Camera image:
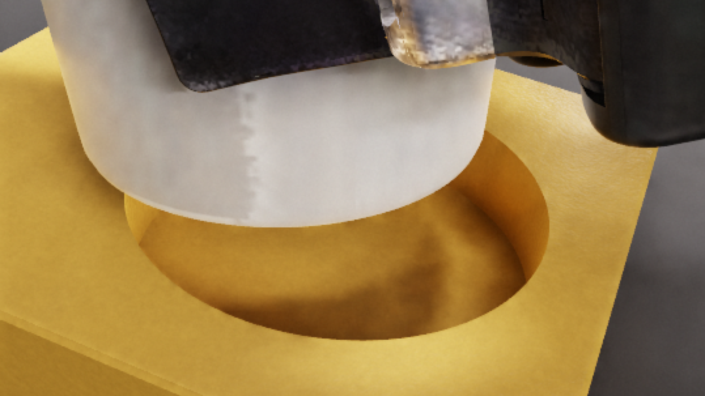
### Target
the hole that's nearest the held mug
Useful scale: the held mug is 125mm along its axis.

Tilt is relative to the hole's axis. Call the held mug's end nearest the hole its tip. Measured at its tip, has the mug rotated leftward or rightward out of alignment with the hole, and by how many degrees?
Rightward, 5°
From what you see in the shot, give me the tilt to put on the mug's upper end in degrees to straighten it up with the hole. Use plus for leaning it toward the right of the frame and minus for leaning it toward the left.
5°
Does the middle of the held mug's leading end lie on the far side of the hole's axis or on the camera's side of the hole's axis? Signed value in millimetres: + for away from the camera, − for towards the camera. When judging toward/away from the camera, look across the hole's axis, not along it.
+9.6
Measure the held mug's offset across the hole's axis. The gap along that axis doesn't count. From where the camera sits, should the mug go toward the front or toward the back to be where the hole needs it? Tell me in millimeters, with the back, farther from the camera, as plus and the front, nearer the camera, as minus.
-9.6 mm
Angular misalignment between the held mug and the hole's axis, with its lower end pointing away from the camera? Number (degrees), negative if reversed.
-5
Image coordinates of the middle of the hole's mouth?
x=343, y=188
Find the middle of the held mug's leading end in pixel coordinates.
x=288, y=126
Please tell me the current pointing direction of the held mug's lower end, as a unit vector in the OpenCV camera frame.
[-0.04, 0.83, 0.56]
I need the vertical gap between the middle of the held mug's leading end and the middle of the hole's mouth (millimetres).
6.2 mm
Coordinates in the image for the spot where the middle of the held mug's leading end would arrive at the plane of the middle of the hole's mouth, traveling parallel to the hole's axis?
x=287, y=153
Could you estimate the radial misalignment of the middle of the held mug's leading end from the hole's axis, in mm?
14.4 mm
